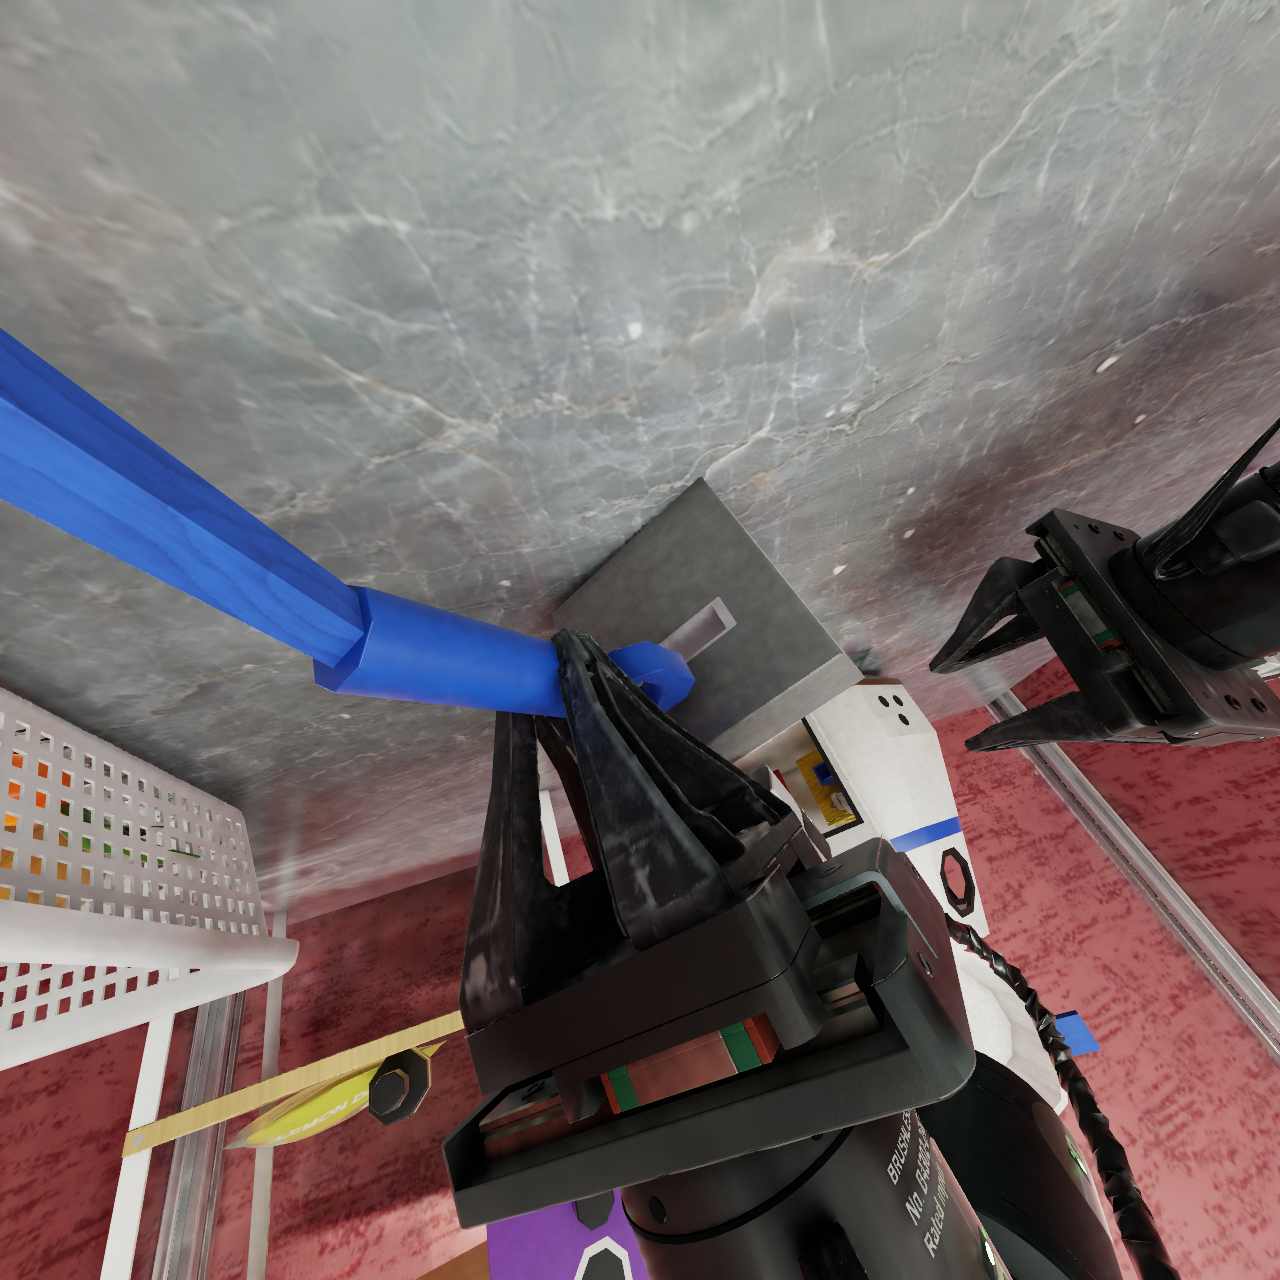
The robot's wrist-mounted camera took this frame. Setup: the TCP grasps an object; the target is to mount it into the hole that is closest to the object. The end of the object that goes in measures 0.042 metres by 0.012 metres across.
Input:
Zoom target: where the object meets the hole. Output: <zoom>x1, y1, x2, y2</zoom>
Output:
<zoom>230, 360, 940, 1070</zoom>
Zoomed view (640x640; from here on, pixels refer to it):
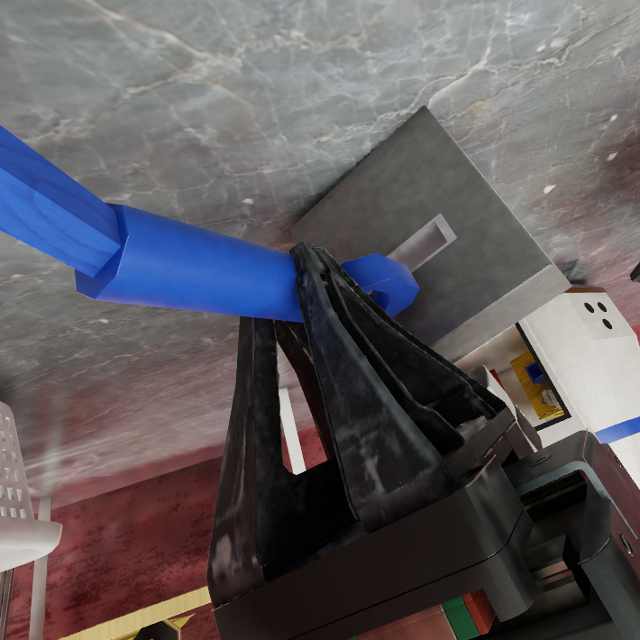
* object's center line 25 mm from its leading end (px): (352, 300)
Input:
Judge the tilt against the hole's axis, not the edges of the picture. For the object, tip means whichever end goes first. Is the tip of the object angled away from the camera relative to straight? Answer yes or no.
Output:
yes
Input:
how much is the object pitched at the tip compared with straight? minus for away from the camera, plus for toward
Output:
-6°
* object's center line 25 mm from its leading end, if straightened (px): (350, 294)
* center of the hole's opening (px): (404, 260)
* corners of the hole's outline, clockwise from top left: (365, 276), (434, 220), (447, 241), (374, 298)
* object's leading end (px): (385, 307)
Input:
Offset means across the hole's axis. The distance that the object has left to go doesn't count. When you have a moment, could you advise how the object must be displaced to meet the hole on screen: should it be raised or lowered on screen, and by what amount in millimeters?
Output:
Raised, 23 mm
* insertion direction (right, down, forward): [0.58, 0.30, 0.76]
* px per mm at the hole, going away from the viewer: 1.8
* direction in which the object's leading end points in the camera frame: [0.53, 0.21, 0.82]
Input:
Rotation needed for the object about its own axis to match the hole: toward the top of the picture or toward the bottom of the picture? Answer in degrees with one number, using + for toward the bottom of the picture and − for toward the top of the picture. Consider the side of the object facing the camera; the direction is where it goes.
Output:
-1
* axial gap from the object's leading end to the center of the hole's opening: 6 mm
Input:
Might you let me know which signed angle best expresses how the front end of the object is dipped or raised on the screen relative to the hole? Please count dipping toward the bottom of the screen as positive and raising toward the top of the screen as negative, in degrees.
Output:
-4°
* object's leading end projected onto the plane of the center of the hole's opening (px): (392, 309)
